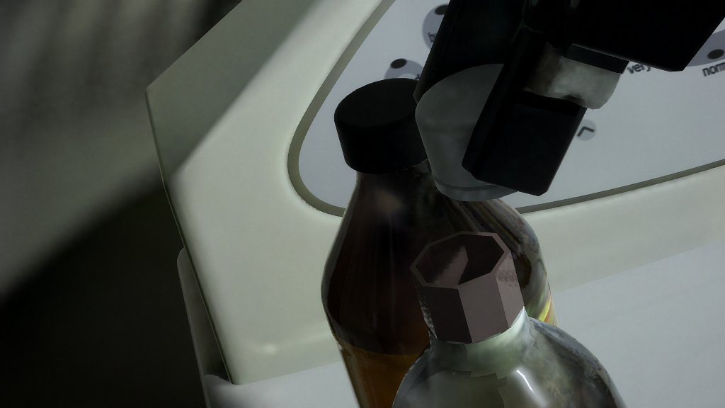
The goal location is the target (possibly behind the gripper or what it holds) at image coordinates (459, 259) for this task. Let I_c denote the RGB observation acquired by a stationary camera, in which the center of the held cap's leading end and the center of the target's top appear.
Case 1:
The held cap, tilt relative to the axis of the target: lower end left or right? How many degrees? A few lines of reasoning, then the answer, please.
Lower end at (496, 164)
20 mm back along its center line: (473, 95)
If it were straight, that would be at (478, 94)
The difference has a component of 5.3 px left
At about 4.24 px/mm, that's 5.3 / 4.24 = 1.2 mm
Its top leans asin(1.2 / 20) = 3° that way, so its lower end points right
So: Right, 3 degrees

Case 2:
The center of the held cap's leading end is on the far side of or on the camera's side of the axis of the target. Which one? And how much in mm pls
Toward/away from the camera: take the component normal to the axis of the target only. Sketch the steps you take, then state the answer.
Lower end at (496, 164), target at (459, 259)
Gap along the axis ≈ 24.6 mm
Pushed straight on, it lands at (516, 247)
Its miss has a component of 2.8 px towards the camera
Scale that way ≈ 2.22 px/mm
Offset = 2.8 / 2.22 = 1.3 mm
So: Camera's side, 1.3 mm

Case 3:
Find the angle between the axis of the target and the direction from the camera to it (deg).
57 degrees

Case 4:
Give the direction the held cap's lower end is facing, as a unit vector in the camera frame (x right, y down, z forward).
[0.30, 0.81, 0.51]
